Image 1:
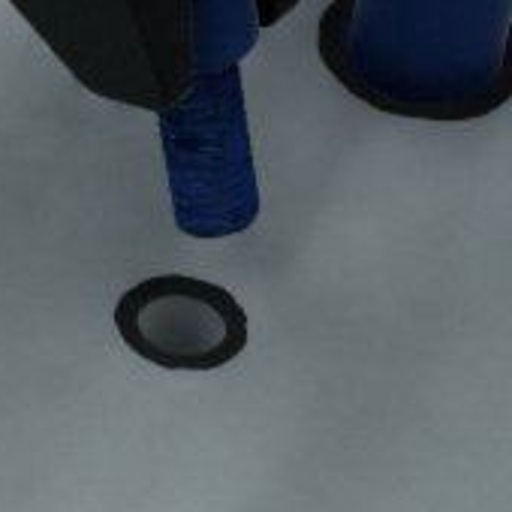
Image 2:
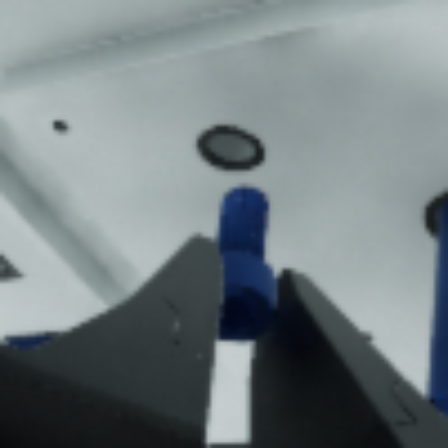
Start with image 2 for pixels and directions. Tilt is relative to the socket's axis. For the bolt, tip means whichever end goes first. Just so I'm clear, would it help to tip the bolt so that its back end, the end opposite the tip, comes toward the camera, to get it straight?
No
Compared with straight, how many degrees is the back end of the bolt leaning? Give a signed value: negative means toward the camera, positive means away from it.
-17.2°
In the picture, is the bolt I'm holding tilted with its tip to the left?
Yes
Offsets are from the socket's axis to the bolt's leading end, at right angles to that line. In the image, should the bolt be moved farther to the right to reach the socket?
No
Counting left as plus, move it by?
4.5 mm
